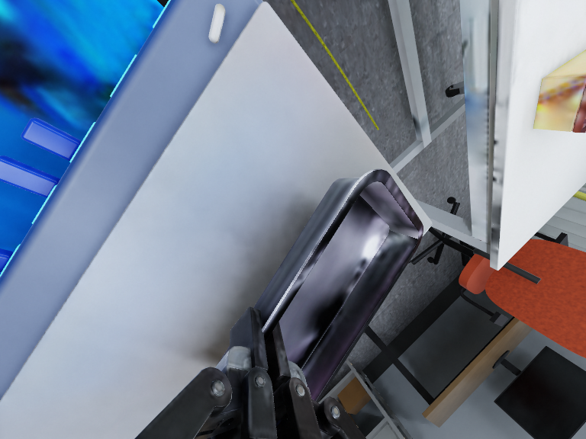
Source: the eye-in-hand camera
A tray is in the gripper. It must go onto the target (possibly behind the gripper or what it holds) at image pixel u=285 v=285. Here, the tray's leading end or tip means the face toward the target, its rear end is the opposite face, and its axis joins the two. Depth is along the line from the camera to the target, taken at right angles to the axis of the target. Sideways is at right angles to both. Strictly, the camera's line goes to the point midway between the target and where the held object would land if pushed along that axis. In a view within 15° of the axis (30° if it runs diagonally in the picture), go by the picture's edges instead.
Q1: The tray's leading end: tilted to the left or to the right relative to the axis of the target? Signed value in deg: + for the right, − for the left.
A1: -8
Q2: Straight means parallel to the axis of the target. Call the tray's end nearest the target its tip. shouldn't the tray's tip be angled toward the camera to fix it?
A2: no
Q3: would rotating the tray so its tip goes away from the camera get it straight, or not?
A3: yes
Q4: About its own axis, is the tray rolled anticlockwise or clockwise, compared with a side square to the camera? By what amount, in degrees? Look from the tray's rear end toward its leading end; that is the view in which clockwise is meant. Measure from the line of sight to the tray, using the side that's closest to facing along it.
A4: 24° anticlockwise
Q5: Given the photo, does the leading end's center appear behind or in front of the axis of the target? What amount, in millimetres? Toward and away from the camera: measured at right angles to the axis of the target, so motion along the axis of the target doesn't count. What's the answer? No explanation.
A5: 1.5 mm behind
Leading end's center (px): [294, 320]
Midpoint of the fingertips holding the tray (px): [253, 323]
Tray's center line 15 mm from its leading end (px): [306, 334]
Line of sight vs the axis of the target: 48°
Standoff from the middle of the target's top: 33.1 mm
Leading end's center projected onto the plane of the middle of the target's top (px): [277, 292]
